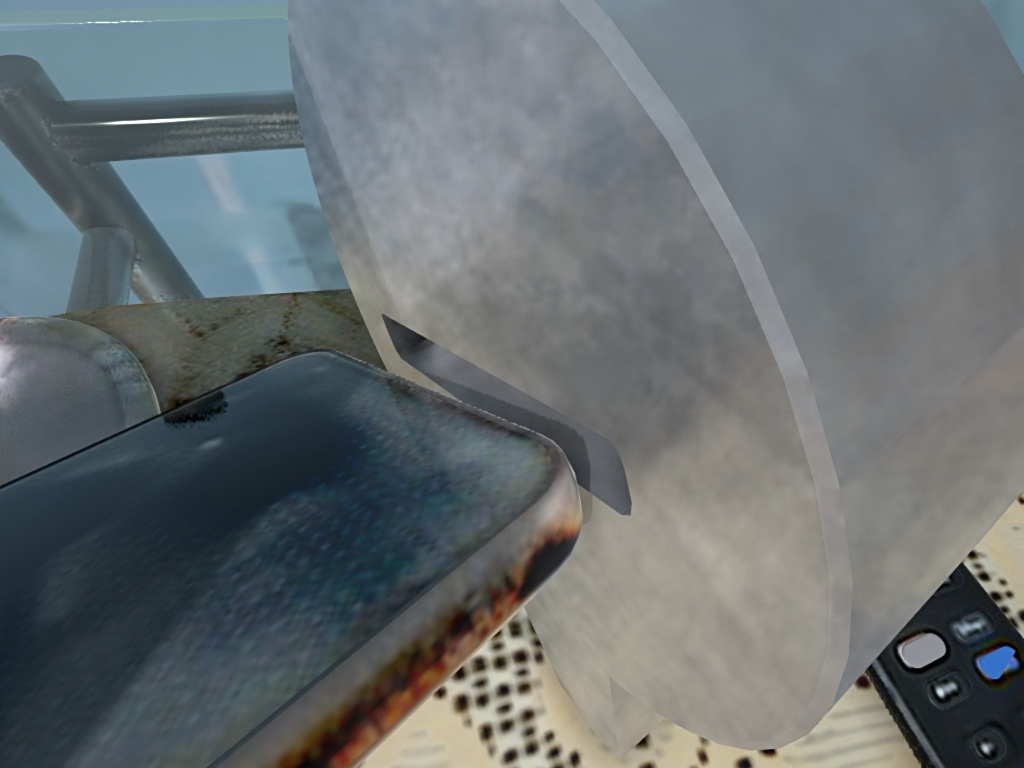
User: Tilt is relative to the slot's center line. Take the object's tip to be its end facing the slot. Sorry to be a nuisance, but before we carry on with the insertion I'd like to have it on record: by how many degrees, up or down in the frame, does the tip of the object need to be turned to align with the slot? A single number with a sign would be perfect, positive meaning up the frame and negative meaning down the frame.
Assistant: -2.5°
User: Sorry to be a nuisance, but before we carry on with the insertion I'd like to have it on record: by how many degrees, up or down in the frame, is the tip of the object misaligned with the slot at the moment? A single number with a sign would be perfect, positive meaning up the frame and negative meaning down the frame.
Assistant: +2.5°
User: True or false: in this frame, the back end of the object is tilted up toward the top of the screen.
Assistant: False
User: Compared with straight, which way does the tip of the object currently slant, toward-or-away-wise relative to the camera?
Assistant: Away from the camera
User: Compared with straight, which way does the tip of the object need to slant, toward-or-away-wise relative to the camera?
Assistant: Toward the camera
